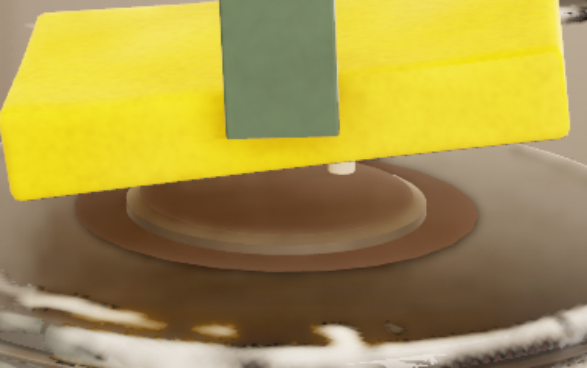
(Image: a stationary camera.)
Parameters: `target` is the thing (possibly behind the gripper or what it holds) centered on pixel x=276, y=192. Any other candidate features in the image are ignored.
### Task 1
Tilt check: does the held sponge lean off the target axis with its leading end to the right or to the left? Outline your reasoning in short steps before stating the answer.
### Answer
Leading end at (297, 118)
10 mm back along its center line: (291, 74)
If it were straight, that would be at (298, 74)
The difference has a component of 7.1 px to the left
At about 4.6 px/mm, that's 7.1 / 4.6 = 1.5 mm
Its upper end leans asin(1.5 / 10) = 9° that way, so its leading end points to the right
Answer: right

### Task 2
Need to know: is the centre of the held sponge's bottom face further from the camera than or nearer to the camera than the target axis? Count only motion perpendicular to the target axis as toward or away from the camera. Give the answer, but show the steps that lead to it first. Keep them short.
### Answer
Leading end at (297, 118), target at (276, 192)
Gap along the axis ≈ 20.3 mm
Pushed straight on, it lands at (295, 207)
Its miss has a component of 14.5 px nearer to the camera
Scale that way ≈ 1.34 px/mm
Offset = 14.5 / 1.34 = 10.8 mm
Answer: nearer

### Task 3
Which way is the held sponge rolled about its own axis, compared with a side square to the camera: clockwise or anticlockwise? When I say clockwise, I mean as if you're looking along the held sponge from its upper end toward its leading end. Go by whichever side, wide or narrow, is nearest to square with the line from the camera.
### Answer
clockwise
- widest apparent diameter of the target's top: 271 px
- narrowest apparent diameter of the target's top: 80 px
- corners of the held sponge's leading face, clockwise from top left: (50, 98), (560, 38), (569, 140), (13, 205)
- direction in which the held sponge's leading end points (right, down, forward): [0.13, 0.94, 0.31]
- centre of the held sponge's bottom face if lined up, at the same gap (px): (278, 104)
